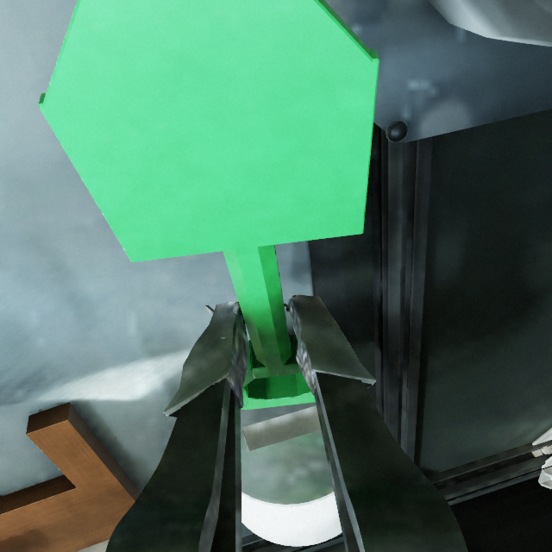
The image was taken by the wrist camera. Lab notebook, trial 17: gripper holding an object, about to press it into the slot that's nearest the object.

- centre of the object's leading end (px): [283, 392]
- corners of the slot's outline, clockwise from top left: [241, 427], [330, 401], [340, 423], [247, 451]
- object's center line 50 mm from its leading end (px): [271, 342]
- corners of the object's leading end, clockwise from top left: [240, 385], [323, 375], [326, 400], [242, 410]
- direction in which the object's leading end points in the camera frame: [0.09, 0.53, 0.84]
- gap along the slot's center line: 20.9 mm
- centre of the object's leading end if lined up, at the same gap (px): [284, 396]
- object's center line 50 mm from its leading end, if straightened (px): [265, 304]
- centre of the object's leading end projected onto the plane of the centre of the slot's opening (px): [289, 422]

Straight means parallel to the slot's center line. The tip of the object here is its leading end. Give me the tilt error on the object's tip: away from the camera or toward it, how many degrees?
Away from the camera, 19°

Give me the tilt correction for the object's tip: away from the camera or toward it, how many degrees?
Toward the camera, 19°

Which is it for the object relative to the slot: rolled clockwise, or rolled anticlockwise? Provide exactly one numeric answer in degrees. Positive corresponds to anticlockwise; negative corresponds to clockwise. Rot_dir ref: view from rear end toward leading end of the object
-11

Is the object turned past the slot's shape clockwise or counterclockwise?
clockwise

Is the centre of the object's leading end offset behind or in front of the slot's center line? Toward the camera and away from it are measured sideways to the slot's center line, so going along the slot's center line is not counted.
behind

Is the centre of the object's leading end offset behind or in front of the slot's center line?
behind
